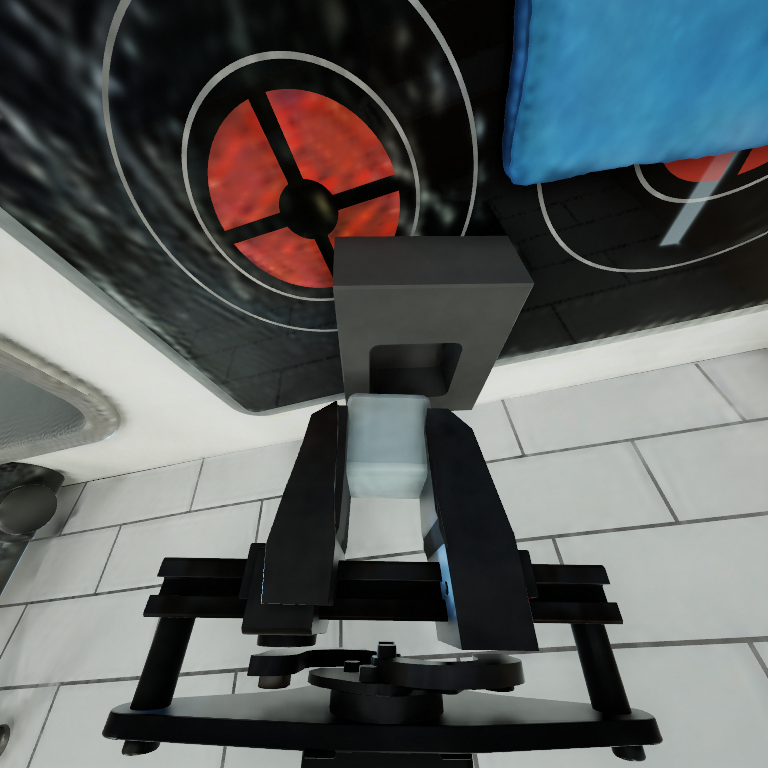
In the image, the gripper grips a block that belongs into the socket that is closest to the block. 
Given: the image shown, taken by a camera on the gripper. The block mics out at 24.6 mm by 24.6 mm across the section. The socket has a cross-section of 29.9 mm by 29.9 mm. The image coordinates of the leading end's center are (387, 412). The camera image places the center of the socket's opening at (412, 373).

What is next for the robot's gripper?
Tilt the block's back end 5 degrees to the right, pivoting on its leading end. Move the block 9.9 mm to the right. Then guide it straight in.

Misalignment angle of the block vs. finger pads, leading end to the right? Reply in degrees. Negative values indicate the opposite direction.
0

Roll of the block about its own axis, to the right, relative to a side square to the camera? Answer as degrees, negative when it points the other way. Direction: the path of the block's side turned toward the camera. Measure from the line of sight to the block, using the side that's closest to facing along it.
+2
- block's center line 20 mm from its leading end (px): (387, 471)
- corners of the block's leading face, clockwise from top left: (348, 390), (430, 392), (420, 430), (352, 428)
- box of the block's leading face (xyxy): [348, 390, 430, 430]
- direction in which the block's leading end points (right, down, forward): [0.01, -0.81, 0.58]
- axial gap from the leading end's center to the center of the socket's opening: 13.6 mm
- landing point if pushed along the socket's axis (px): (384, 379)
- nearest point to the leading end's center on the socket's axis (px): (417, 406)
